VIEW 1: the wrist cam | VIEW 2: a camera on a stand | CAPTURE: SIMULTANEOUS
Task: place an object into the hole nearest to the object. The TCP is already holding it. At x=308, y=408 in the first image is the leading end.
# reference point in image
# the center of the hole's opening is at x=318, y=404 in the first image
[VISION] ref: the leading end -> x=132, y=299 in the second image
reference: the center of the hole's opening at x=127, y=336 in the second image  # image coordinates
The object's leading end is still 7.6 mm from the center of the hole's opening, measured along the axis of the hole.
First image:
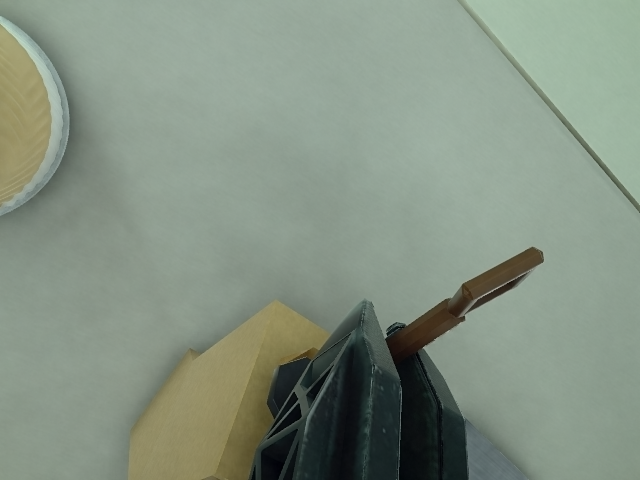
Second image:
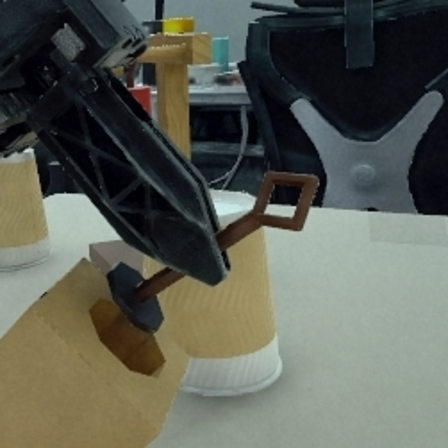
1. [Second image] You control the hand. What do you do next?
Tilt the object's rear end 11 degrees toward the top of the picture, pivoting on its leading end. Shift the object 7.3 mm toward the bottom of the picture and 6.0 mm to the near side. Then slide it straight in.
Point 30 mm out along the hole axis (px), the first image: x=392, y=370
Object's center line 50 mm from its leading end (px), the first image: x=460, y=306
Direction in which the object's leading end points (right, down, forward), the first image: [-0.62, 0.57, 0.54]
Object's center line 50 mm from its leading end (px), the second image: x=260, y=215
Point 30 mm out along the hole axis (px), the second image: x=189, y=275
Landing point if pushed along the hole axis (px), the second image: x=117, y=314
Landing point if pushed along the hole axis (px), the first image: x=292, y=416

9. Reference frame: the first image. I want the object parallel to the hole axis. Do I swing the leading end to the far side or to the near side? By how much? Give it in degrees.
Far side, 8 degrees

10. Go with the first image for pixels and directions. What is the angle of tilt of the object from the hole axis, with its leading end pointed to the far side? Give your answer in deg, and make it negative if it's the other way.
-8
